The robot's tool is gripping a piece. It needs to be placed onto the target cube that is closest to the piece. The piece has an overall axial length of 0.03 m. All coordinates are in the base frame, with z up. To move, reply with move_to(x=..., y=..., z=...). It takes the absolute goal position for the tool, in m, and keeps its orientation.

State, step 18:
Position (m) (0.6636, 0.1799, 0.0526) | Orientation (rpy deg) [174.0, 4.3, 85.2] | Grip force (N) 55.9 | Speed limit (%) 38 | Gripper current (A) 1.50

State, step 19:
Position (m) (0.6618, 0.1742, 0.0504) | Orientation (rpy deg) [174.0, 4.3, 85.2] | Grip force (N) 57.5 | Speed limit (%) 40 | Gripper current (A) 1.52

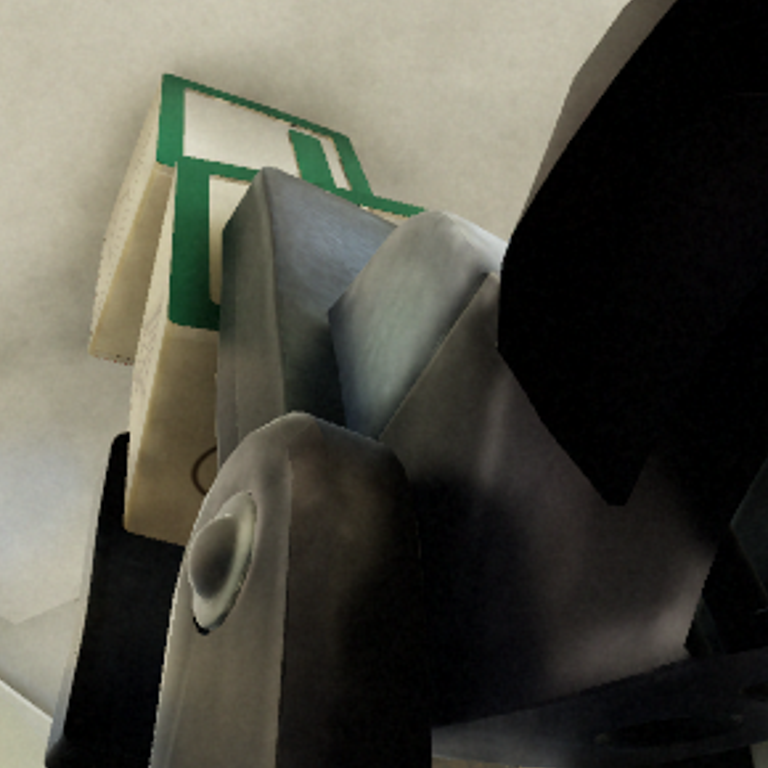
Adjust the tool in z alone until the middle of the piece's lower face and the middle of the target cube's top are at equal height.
move_to(x=0.6618, y=0.1742, z=0.0476)
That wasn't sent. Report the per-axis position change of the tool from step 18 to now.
(-0.0018, -0.0057, -0.0022)
